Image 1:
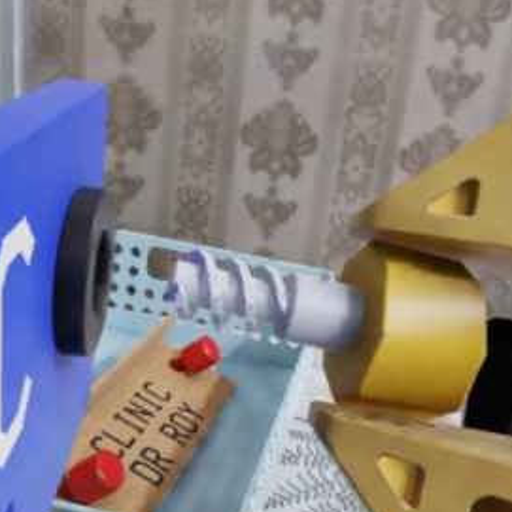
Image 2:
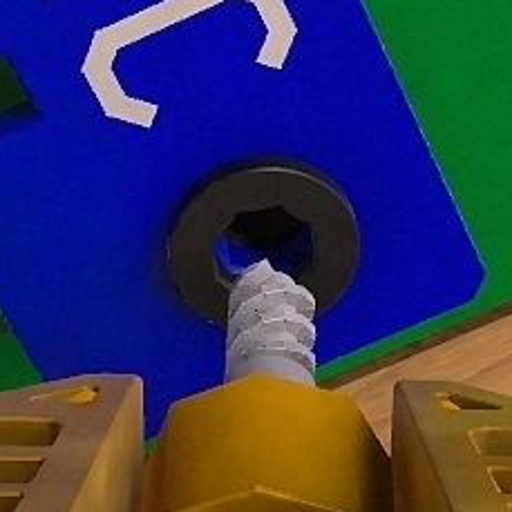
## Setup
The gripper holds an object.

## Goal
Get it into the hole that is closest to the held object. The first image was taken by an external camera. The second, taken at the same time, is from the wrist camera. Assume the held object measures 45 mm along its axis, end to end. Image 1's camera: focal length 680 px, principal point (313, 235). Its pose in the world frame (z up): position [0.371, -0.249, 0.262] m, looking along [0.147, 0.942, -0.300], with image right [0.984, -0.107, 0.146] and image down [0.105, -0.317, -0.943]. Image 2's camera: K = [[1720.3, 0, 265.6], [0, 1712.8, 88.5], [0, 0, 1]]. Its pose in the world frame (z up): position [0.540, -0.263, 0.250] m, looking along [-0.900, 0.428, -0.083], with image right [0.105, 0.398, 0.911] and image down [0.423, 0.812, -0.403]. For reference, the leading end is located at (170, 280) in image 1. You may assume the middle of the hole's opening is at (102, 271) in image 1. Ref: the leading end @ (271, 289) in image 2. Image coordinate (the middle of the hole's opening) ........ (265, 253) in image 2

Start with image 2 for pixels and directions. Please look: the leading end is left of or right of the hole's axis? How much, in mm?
Left, 0.1 mm
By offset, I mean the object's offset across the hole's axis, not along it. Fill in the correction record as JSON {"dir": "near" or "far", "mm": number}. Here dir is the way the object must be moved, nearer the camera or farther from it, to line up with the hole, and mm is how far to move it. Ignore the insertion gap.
{"dir": "far", "mm": 0.9}
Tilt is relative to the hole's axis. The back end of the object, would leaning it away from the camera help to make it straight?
No
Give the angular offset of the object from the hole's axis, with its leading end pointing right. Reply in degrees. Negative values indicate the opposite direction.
+8
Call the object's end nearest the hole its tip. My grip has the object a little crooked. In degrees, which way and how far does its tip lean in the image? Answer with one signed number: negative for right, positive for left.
-8°
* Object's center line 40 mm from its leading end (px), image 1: (419, 335)
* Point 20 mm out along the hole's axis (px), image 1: (241, 285)
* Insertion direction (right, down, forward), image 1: [-0.98, -0.11, -0.15]
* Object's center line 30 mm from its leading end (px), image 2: (267, 472)
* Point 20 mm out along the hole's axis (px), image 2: (283, 343)
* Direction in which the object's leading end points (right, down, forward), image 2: [0.02, -0.54, 0.84]
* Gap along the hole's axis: 9.7 mm
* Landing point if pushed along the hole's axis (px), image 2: (263, 247)
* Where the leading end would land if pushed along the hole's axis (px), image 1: (100, 273)
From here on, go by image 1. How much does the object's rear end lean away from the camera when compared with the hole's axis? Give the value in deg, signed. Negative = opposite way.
+8
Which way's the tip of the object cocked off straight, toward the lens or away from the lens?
Toward
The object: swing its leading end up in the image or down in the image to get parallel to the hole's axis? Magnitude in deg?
Down, 7°
